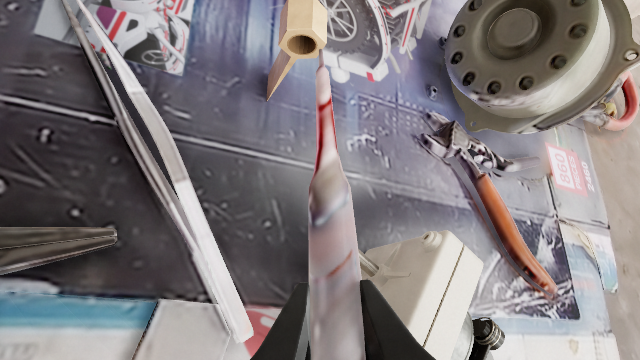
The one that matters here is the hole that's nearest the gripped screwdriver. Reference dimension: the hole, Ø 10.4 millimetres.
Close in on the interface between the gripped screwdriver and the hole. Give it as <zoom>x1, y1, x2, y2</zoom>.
<zoom>260, 10, 370, 120</zoom>
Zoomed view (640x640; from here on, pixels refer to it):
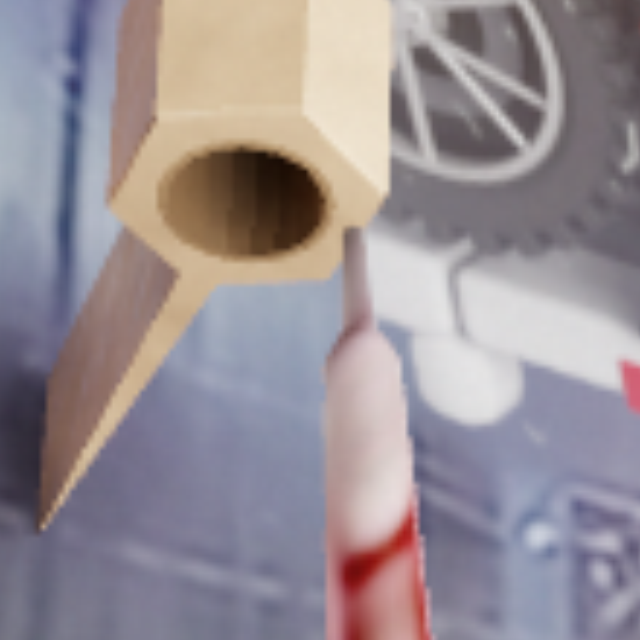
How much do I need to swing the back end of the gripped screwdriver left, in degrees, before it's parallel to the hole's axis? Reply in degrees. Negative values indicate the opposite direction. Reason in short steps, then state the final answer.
Leading end at [352, 231]
20 mm back along its center line: [368, 476]
If it were straight, that would be at [346, 491]
The difference has a component of 21.0 px right
At about 16.08 px/mm, that's 21.0 / 16.08 = 1.3 mm
Its back end leans asin(1.3 / 20) = 4° that way, so its leading end points left
=> 4
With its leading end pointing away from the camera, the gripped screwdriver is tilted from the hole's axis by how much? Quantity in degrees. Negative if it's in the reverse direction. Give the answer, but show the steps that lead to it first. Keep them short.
Leading end at [352, 231]
20 mm back along its center line: [368, 476]
If it were straight, that would be at [346, 491]
The difference has a component of 14.8 px towards the camera
At about 9.16 px/mm, that's 14.8 / 9.16 = 1.6 mm
Its back end leans asin(1.6 / 20) = 5° that way, so its leading end points away from the camera
=> 5
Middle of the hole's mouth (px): [246, 203]
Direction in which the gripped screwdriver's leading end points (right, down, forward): [-0.05, -0.90, 0.43]
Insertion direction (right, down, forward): [0.02, -0.93, 0.36]
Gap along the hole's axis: 2.2 mm
